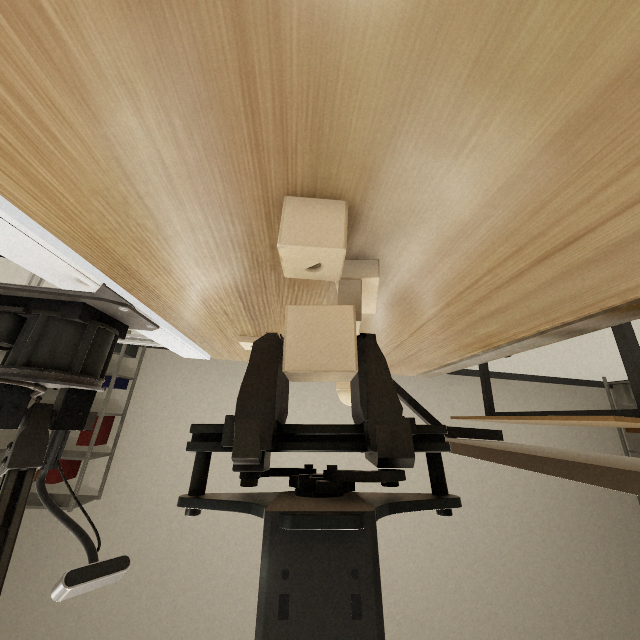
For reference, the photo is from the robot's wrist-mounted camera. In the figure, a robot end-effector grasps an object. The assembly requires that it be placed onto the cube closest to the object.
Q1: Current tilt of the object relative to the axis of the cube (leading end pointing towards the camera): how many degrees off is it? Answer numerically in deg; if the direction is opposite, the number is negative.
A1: -1

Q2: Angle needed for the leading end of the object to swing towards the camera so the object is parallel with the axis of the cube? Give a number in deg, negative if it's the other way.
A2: 1

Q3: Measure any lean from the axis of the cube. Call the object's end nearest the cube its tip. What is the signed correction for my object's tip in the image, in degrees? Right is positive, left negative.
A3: 4°

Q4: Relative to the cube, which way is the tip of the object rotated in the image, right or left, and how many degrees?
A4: Left, 4 degrees

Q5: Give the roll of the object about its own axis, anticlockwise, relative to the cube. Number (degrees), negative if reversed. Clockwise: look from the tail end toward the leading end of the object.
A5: 1

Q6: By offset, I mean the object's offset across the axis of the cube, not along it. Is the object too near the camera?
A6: No
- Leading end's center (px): [320, 316]
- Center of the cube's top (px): [311, 266]
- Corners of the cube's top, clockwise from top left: [276, 245], [347, 250], [340, 282], [283, 278]

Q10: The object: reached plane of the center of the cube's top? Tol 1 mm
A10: No
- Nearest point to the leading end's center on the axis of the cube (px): [307, 310]
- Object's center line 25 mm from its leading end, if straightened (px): [316, 367]
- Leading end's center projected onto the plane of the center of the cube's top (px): [323, 274]
